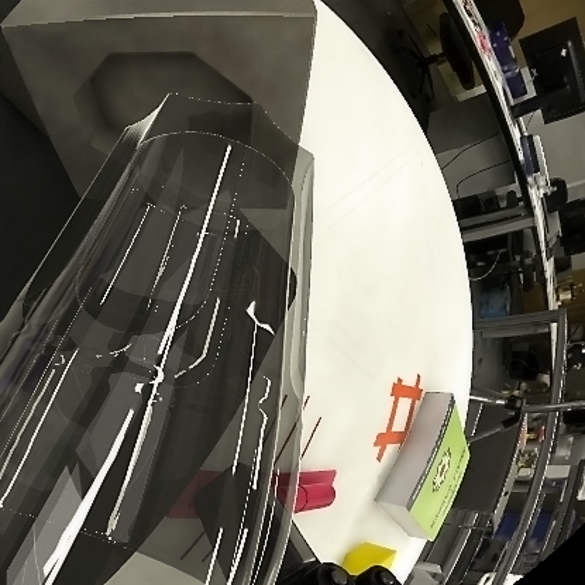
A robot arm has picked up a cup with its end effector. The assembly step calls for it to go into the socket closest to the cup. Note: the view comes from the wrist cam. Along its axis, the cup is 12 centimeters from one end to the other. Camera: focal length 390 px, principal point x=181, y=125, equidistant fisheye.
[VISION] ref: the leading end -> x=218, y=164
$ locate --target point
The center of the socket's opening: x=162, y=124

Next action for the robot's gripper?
Tilt the cup's tail end 9° right, pivoting on its leading end. Shift the cup 20 mm left and 7 mm to the far side. Then guide it straight in.
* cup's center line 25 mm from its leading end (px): x=196, y=234
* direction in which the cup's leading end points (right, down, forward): [0.29, -0.69, 0.66]
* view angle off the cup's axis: 52°
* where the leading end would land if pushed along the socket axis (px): x=222, y=120
